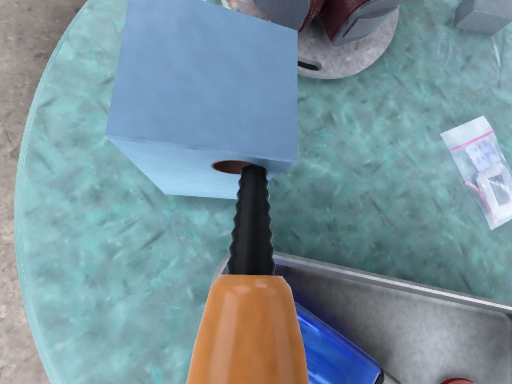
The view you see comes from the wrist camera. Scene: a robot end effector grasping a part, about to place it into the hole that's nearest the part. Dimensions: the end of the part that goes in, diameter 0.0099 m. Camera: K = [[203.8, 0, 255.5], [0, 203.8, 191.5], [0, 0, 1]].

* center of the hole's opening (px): [236, 168]
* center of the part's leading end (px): [253, 170]
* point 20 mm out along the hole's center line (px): [231, 249]
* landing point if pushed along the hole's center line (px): [254, 166]
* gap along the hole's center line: 1.1 mm
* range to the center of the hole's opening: 5.2 cm
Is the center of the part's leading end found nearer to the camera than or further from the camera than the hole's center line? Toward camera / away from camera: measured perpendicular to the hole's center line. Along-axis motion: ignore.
nearer
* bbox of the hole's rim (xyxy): [213, 160, 258, 174]
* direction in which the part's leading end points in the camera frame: [0.02, -0.92, 0.39]
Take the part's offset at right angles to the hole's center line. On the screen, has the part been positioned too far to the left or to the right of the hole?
It has been positioned too far to the right.
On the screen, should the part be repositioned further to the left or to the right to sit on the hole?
It should be repositioned further to the left.
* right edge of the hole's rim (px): [258, 169]
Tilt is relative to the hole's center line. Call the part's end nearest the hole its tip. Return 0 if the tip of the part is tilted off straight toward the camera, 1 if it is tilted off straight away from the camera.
1
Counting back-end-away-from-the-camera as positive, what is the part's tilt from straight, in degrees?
-13.1 degrees
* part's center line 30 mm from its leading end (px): [249, 313]
